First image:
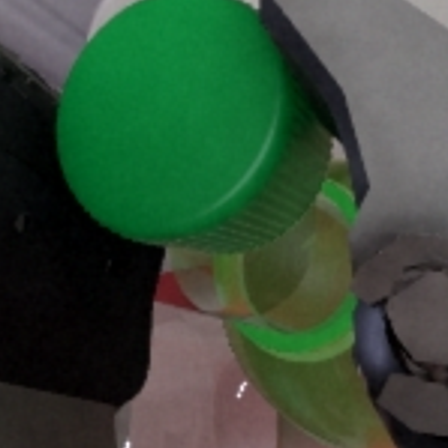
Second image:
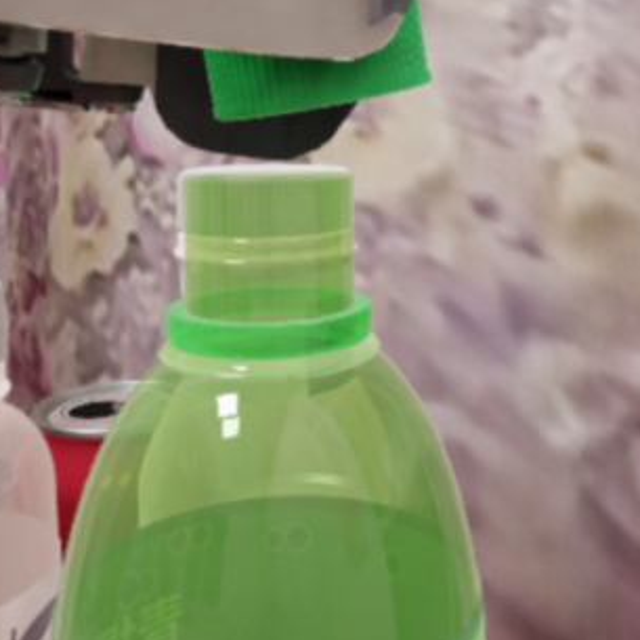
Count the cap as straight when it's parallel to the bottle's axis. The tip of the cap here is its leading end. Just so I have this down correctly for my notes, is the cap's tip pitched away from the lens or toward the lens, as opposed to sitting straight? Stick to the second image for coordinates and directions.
Away
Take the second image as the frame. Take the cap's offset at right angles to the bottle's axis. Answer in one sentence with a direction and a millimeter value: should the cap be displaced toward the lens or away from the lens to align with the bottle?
It should be displaced 6 mm away from the lens.
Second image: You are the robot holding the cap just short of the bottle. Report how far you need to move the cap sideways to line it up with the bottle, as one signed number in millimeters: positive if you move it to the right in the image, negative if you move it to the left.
-8 mm
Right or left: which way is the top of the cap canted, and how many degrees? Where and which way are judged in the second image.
Left, 10 degrees
